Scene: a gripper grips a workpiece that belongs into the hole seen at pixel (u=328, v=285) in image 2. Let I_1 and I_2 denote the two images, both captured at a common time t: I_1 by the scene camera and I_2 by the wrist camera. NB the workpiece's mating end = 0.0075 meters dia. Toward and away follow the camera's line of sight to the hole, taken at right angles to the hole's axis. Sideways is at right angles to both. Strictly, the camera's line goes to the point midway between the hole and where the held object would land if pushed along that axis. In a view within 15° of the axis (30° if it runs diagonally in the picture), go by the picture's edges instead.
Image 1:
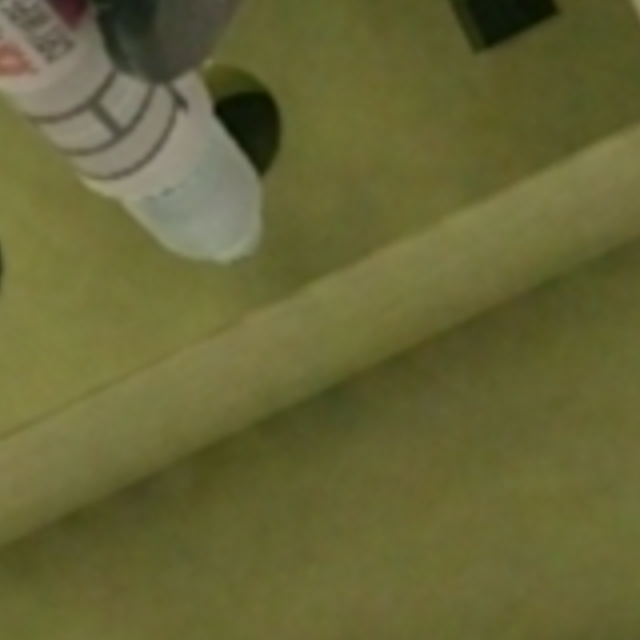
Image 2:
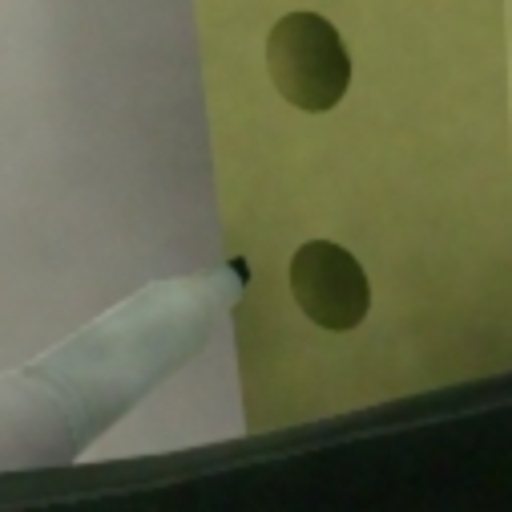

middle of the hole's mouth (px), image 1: (215, 131)
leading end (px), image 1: (241, 244)
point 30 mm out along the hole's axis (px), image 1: (123, 61)
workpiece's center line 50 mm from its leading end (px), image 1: (79, 60)
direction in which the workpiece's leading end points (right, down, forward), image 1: [0.21, 0.24, 0.95]
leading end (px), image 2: (244, 267)
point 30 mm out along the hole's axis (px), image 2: (120, 416)
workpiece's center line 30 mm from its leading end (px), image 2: (52, 408)
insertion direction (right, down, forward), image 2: [0.60, -0.33, 0.73]
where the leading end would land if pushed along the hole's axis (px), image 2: (256, 261)
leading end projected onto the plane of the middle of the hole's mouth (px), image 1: (247, 248)

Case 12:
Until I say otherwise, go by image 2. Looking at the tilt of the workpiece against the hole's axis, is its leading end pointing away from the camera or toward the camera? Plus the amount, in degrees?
away, 3 degrees

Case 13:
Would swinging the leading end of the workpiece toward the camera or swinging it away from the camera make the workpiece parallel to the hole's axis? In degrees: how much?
toward, 3 degrees

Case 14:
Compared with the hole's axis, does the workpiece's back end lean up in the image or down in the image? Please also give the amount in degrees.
down, 4 degrees

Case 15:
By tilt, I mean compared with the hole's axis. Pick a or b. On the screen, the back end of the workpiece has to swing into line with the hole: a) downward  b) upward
b

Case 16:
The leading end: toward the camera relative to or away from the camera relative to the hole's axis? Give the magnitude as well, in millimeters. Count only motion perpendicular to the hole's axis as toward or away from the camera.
away, 6 mm

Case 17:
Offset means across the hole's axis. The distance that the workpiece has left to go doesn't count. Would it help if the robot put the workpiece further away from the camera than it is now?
No

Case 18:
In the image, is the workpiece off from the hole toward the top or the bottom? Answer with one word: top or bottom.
top

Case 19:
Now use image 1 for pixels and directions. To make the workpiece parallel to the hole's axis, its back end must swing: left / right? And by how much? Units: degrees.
0 degrees
